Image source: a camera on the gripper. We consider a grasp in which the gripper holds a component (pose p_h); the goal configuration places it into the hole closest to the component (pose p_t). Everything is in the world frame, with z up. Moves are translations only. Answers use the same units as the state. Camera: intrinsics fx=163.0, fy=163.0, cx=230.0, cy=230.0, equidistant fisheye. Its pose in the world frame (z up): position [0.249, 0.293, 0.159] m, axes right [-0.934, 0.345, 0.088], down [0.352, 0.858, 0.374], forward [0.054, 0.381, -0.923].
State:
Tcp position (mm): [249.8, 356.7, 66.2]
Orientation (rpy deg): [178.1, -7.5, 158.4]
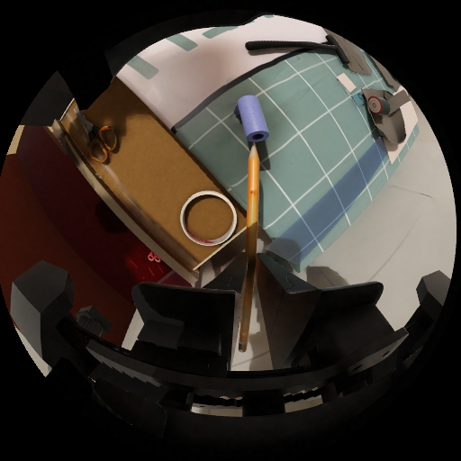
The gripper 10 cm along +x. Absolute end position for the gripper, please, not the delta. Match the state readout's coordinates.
[349.8, 356.7, 66.2]
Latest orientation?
[178.1, -7.5, 158.4]
